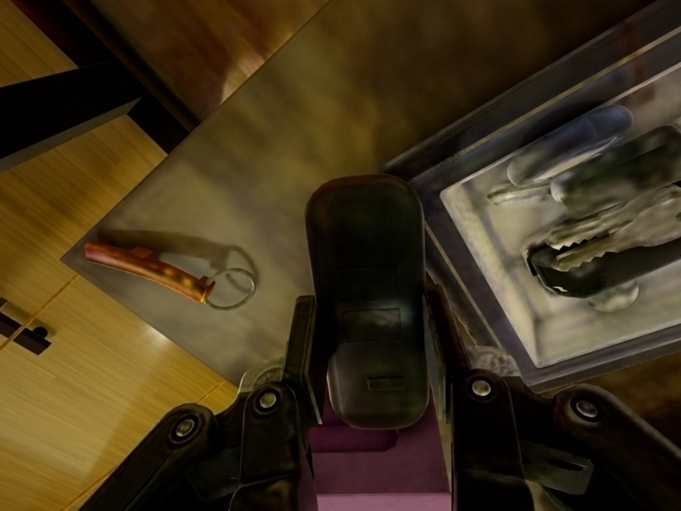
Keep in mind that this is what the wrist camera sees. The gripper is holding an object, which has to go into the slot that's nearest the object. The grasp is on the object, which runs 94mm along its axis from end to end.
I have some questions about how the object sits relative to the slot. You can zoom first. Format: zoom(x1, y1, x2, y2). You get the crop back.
zoom(200, 90, 580, 470)
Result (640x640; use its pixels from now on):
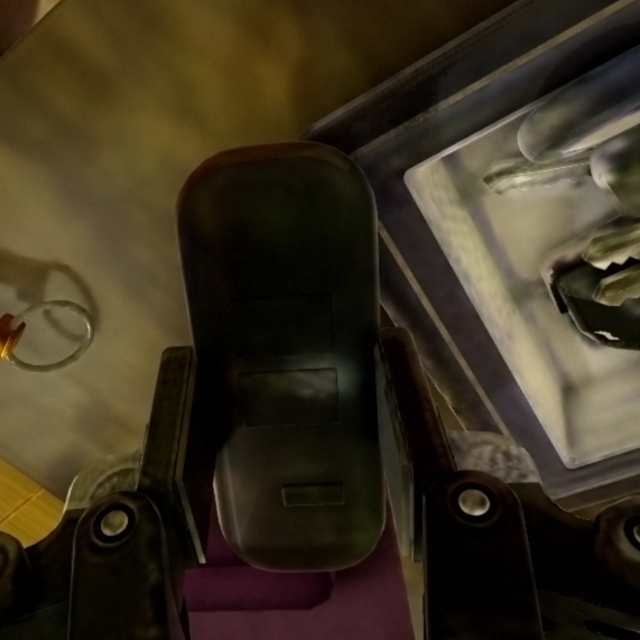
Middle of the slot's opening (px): (243, 570)
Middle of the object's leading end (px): (305, 559)
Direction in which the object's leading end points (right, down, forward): [0.11, 0.93, 0.36]
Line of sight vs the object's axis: 44°
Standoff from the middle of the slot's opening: 2.4 mm
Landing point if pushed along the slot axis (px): (306, 565)
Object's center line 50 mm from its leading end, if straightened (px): (287, 403)
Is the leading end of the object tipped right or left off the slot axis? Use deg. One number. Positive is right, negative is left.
-2
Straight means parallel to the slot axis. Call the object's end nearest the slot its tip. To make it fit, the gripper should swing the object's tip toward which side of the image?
Right
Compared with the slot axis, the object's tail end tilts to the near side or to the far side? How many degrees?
Far side, 13°
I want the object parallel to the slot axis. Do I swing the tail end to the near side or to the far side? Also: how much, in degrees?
Near side, 13°
